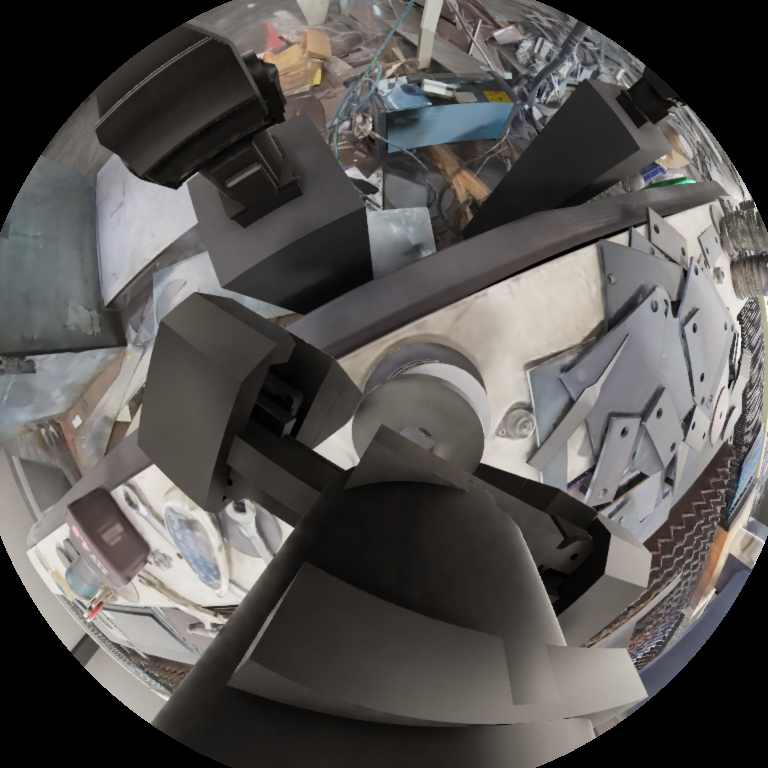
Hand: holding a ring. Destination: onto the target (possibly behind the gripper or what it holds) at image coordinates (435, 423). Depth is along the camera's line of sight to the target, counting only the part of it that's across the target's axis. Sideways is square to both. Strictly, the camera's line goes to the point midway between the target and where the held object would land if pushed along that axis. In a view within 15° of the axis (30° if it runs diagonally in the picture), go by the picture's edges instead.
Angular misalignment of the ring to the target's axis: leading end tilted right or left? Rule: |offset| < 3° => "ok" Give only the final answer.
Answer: Right
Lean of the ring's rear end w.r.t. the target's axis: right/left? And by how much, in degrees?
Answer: 20° left
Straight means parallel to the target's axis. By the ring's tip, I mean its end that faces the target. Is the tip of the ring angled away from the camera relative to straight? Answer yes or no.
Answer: no
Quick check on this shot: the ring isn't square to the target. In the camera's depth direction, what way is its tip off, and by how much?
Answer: Toward the camera, 2°
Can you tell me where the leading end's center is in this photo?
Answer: [418, 436]
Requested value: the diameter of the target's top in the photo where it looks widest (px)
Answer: 118
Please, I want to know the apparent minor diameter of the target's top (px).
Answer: 111
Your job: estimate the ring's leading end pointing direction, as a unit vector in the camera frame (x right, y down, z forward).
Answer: [0.27, -0.33, 0.90]
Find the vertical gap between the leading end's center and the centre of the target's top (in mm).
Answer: 16
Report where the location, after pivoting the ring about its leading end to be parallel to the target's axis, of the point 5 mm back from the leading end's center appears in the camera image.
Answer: [419, 438]
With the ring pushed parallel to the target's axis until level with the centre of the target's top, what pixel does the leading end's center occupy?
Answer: [414, 427]
